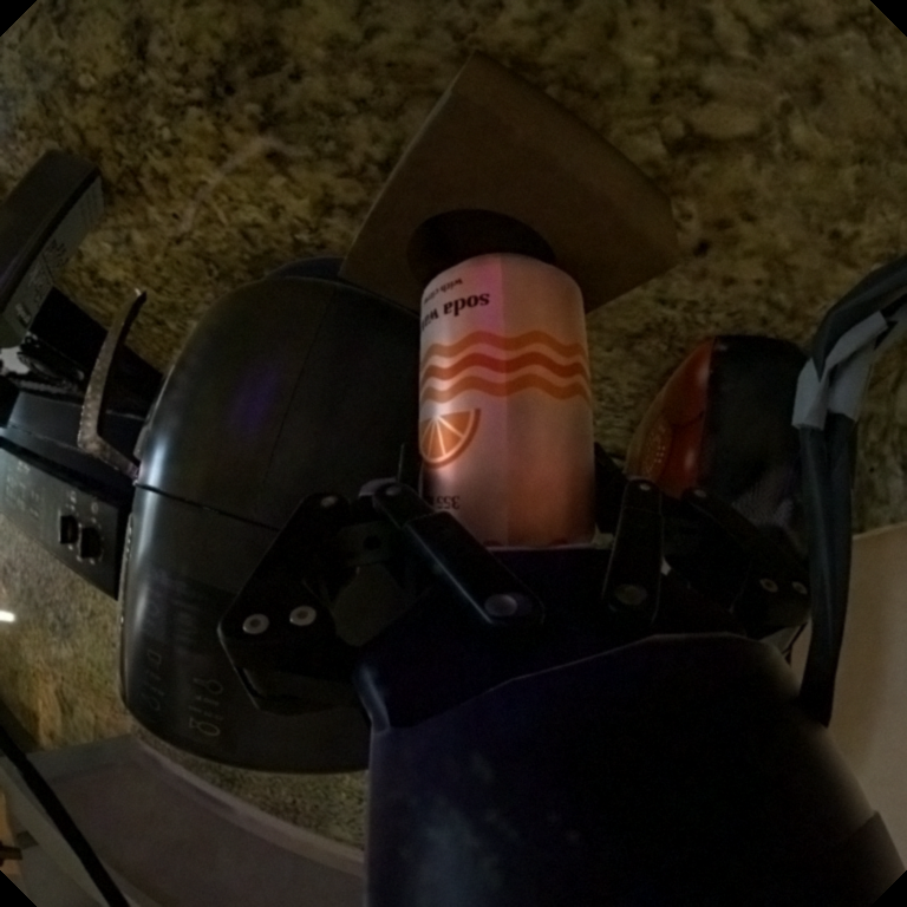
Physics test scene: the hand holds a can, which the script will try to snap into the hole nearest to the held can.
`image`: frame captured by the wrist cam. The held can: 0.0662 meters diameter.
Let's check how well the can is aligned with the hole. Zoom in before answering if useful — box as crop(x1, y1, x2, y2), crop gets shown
crop(190, 170, 680, 660)
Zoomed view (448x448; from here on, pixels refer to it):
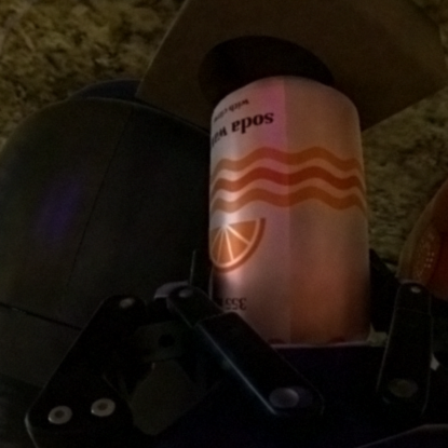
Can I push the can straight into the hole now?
Not yet. Tilt the can's tail end 12° left and 11° to the near side, pivoting on its leading end. Move the can 9.4 mm left and 1.9 mm to the far side. Then slide it straight in.
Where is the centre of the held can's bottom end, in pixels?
[284, 101]
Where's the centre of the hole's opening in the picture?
[266, 89]
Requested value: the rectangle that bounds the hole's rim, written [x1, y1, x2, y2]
[197, 35, 337, 131]
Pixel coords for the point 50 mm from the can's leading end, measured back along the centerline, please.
[288, 205]
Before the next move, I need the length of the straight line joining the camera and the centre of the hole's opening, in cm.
19.0 cm
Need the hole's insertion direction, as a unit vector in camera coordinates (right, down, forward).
[0.20, -0.93, 0.30]
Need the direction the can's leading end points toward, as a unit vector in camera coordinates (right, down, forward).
[0.00, -0.99, 0.11]
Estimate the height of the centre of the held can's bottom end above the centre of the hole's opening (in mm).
7.0 mm
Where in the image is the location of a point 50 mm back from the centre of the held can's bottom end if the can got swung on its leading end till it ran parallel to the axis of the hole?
[265, 194]
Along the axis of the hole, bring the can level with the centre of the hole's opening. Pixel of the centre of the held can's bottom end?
[286, 91]
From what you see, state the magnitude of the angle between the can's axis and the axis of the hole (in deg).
16°
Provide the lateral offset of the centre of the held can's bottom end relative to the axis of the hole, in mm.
9.6 mm
